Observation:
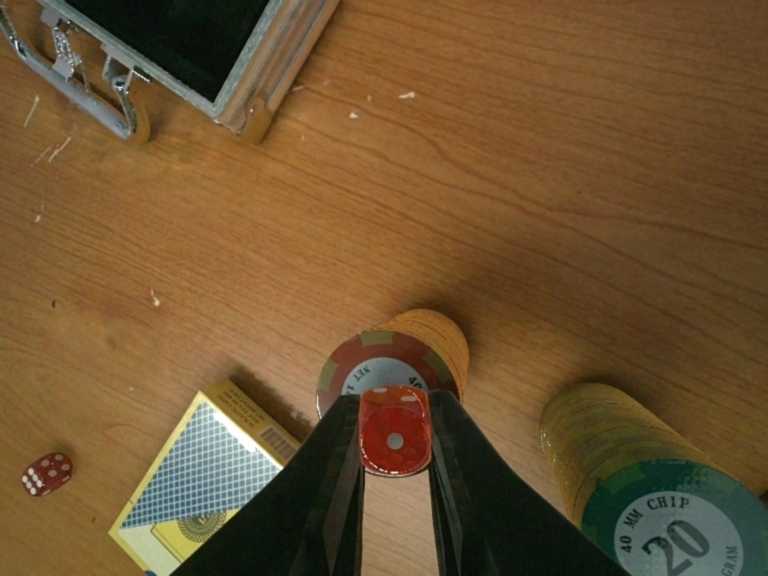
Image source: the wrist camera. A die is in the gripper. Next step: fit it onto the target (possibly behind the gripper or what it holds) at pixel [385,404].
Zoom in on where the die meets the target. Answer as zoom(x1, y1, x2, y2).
zoom(240, 266, 550, 576)
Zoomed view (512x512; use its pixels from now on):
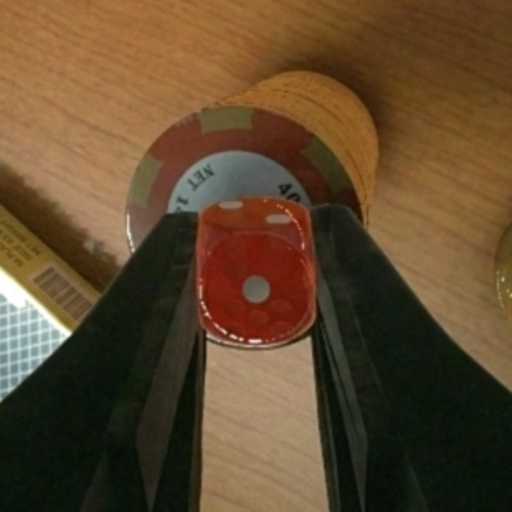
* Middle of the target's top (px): x=239, y=228
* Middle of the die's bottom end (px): x=255, y=245
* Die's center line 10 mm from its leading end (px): x=255, y=271
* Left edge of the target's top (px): x=125, y=219
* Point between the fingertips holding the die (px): x=255, y=242
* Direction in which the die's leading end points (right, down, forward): [0.02, -0.05, 1.00]
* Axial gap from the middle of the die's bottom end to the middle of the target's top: 2 mm

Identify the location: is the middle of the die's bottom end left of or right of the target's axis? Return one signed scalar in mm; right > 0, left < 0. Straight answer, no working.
3

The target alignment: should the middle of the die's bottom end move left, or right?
Left

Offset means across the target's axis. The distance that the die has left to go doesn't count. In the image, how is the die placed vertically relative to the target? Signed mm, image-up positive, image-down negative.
-2 mm

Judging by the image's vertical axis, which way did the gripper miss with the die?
Down

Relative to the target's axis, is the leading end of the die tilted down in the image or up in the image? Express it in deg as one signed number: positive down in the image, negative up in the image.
-1
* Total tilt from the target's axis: 13 degrees
